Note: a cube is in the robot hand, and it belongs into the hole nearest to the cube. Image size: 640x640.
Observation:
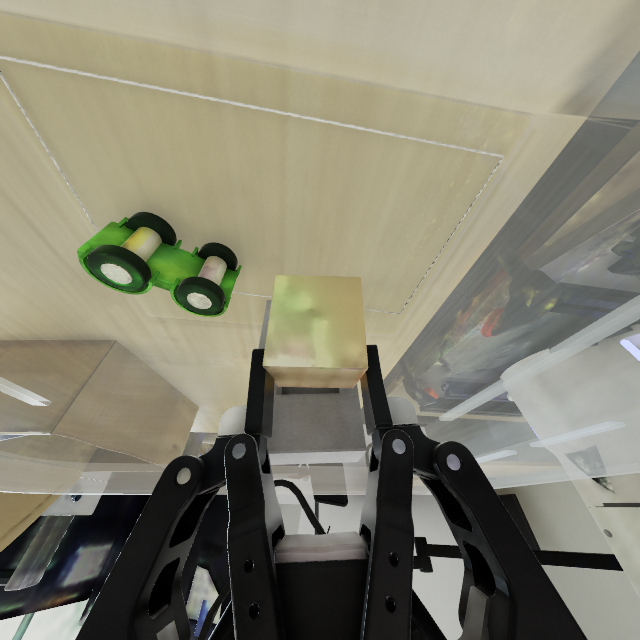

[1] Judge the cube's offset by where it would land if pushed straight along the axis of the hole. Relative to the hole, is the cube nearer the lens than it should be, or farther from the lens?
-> Nearer

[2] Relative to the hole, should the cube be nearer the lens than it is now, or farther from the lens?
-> Farther

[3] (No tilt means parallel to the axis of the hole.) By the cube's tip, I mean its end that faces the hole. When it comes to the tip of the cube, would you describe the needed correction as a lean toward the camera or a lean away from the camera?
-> Toward

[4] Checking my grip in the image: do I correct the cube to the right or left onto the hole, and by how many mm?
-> Left, 5.2 mm

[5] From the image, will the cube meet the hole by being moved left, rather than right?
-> Yes

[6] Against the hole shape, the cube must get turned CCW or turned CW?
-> CCW

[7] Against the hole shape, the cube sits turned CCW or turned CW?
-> CW

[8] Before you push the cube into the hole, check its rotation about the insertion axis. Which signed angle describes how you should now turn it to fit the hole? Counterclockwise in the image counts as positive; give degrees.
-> +3°
